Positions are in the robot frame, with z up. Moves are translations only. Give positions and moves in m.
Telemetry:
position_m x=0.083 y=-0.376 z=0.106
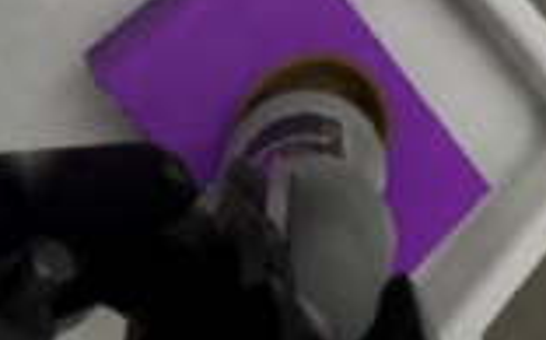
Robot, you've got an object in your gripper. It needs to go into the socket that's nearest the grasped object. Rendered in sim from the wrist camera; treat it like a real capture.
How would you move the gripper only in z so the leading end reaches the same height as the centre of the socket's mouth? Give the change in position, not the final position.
x=0.000 y=0.000 z=-0.012
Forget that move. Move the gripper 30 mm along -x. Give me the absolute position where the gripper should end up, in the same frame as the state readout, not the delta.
x=0.053 y=-0.376 z=0.106
